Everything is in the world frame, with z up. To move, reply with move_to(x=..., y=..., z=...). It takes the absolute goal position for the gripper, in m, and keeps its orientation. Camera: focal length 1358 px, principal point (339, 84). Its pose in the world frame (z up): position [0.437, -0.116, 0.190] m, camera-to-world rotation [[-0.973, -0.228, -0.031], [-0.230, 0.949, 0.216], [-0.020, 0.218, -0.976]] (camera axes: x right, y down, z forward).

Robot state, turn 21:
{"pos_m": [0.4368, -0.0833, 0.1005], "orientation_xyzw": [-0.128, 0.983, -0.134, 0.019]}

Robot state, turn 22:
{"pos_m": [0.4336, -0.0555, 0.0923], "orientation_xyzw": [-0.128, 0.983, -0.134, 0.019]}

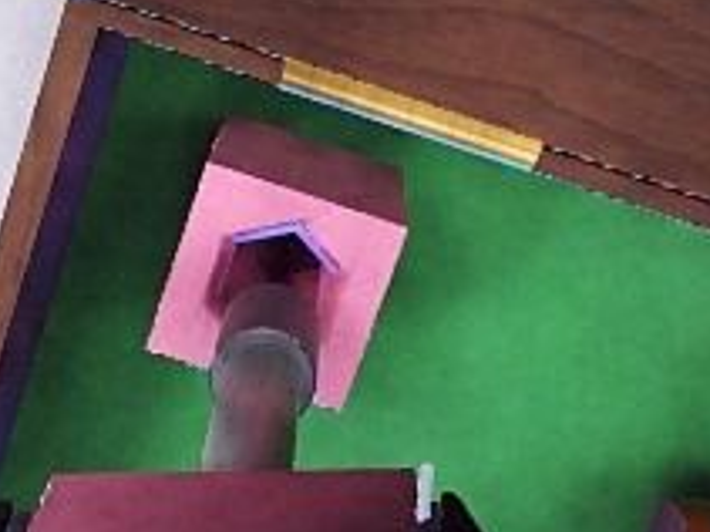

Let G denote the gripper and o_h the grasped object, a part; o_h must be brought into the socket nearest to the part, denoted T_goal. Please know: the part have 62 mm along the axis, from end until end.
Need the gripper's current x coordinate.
0.4336 m
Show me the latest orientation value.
[-0.128, 0.983, -0.134, 0.019]
